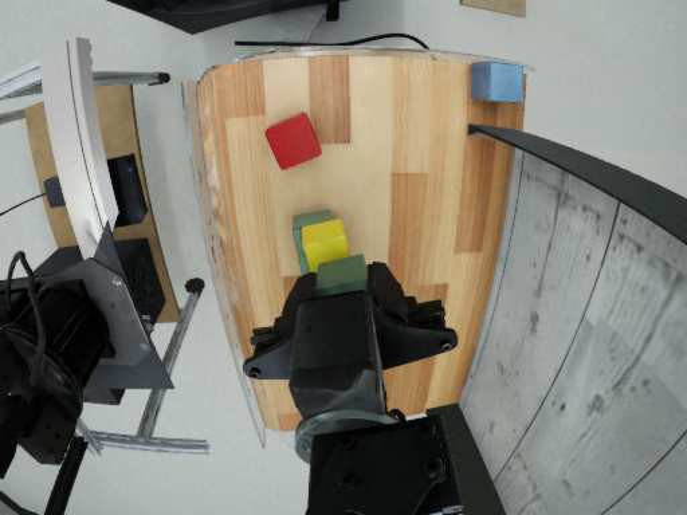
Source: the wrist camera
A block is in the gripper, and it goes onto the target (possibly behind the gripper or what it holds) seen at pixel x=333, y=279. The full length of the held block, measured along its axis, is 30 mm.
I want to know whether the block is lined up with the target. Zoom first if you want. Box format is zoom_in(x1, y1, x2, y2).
zoom_in(230, 160, 440, 370)
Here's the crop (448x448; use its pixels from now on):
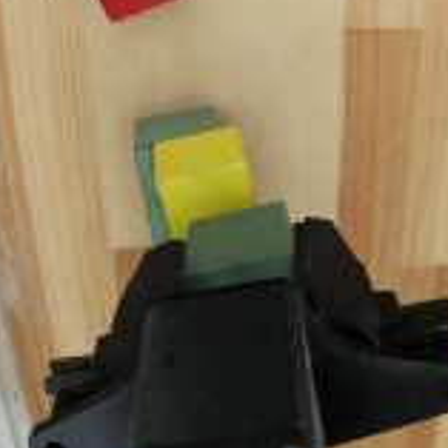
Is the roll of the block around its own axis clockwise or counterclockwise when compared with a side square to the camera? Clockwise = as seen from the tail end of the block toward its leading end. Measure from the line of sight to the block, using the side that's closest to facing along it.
counterclockwise
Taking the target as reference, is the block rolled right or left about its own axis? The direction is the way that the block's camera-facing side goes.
left
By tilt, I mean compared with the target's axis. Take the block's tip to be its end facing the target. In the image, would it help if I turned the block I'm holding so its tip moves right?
No
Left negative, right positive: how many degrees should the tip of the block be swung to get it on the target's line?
-6°
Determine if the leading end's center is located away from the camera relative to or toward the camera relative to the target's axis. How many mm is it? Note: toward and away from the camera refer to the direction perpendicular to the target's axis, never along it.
toward, 4.6 mm
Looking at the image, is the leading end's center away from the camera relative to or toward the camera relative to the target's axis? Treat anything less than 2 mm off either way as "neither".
toward
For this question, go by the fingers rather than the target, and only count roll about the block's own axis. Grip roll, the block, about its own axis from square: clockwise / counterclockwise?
counterclockwise
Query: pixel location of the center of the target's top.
(221, 255)
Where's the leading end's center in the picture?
(247, 251)
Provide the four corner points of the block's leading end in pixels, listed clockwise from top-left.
(186, 220), (284, 197), (306, 280), (213, 301)
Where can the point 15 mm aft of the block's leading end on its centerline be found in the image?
(248, 279)
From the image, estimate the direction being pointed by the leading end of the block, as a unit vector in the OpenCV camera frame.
[-0.01, -0.47, 0.88]
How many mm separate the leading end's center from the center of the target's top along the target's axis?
8.1 mm
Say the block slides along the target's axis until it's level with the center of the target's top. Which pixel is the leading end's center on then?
(244, 237)
